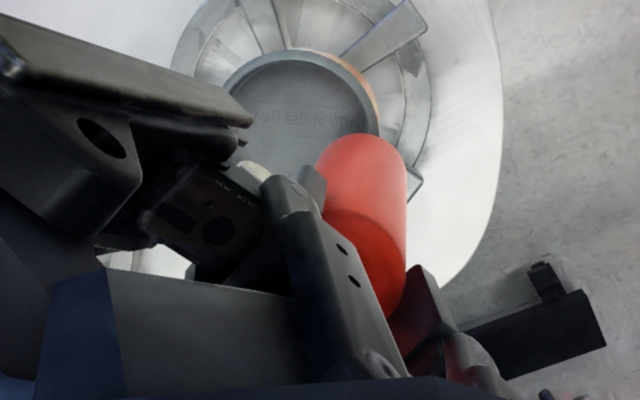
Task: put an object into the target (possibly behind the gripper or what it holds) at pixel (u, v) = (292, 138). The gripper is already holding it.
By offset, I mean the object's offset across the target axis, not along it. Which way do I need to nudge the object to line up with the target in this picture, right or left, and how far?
Left, 26.5 mm
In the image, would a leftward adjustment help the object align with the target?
Yes
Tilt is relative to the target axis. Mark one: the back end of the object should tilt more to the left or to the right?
right
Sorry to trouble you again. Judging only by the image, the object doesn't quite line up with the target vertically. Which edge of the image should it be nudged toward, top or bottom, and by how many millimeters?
Top, 13.0 mm
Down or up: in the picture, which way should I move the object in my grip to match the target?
up
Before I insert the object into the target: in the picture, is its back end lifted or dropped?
Dropped
